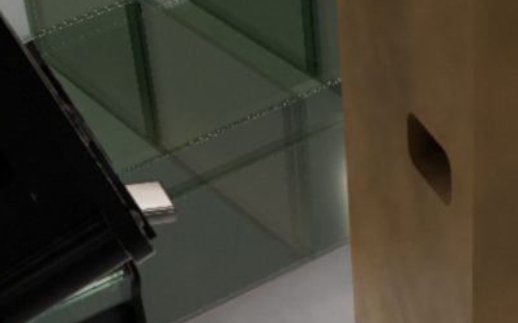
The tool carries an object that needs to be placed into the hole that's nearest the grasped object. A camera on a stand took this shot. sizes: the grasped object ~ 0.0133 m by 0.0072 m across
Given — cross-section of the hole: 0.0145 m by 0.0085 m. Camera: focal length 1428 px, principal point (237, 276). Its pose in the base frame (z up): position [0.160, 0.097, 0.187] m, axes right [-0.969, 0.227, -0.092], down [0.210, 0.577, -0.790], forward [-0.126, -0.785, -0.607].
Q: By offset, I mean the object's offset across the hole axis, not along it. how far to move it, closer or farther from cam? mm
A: closer, 4.2 mm

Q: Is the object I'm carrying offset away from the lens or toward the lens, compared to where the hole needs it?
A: It's offset away from the lens.

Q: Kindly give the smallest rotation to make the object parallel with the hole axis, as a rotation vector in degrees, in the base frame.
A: [-1, 11, -3]
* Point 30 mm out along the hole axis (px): (215, 213)
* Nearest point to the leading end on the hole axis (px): (178, 222)

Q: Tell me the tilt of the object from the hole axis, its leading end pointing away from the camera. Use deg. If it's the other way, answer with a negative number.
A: +8.9
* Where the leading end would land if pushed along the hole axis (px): (413, 138)

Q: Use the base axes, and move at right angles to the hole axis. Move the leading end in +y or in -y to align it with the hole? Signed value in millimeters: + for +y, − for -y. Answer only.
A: +5.2
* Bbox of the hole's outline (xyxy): [406, 106, 451, 212]
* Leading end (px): (167, 200)
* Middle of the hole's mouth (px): (428, 158)

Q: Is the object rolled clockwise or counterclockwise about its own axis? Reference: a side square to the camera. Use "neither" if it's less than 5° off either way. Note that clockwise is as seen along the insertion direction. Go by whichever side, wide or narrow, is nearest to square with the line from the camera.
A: Clockwise

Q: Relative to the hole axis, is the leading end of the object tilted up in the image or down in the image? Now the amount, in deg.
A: 6.8° down

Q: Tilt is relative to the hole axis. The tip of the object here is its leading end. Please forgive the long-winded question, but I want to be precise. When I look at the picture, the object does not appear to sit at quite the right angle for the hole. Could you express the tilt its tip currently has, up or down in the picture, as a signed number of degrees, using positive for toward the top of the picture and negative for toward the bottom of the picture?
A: -6.8°

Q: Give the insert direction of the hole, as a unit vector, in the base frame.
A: [-1.00, -0.08, 0.00]
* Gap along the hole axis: 35.1 mm
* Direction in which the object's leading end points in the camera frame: [0.93, -0.13, 0.34]

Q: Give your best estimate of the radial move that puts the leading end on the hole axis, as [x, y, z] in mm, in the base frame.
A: [-0.4, 5.2, -0.2]
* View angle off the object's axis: 72.5°
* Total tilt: 11.2°
